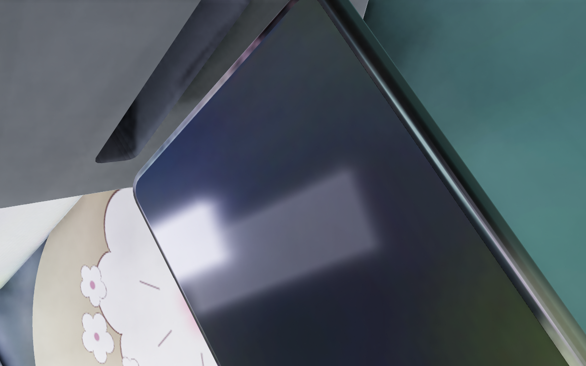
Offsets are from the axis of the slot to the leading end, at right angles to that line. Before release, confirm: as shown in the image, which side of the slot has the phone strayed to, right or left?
Right

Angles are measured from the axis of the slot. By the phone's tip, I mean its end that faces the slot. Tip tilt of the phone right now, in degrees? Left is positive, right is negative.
-3.6°

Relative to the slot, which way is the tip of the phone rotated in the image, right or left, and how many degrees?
Right, 3.6 degrees

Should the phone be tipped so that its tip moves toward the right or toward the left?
Its tip should move toward the left.

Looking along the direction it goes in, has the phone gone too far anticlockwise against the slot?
No

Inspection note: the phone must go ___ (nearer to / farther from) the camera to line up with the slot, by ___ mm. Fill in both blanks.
Farther from, 3.7 mm
